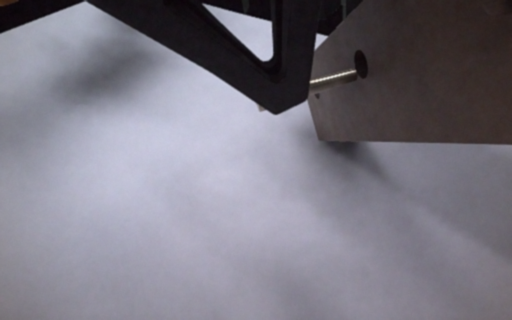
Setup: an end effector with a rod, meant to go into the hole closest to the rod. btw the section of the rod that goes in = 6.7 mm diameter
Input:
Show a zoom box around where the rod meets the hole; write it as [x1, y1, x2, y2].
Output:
[280, 0, 380, 100]
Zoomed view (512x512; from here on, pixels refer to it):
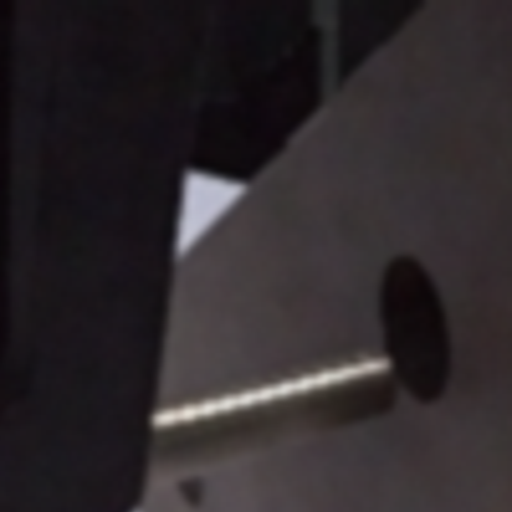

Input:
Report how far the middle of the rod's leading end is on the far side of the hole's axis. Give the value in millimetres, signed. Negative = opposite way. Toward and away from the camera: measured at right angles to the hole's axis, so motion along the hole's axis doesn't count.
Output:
2

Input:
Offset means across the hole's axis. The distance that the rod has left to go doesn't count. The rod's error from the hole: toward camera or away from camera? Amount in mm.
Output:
Away from camera, 2 mm.

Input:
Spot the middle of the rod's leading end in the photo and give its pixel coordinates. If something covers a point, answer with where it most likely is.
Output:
(384,378)

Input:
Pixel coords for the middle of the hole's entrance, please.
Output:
(414,330)

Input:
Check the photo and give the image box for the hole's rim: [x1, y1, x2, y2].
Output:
[380, 254, 450, 404]

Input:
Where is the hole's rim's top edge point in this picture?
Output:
(397,255)

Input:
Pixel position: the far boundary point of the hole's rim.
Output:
(384,340)

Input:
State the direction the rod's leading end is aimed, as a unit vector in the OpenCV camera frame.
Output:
[0.96, -0.28, 0.04]

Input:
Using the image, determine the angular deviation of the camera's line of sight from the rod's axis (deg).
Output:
68

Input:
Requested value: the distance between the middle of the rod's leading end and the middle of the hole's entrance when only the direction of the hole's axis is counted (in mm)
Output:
2

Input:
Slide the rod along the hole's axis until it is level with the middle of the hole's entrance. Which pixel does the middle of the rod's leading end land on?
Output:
(412,370)

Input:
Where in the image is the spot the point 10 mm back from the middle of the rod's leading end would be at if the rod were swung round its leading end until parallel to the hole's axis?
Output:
(261,414)
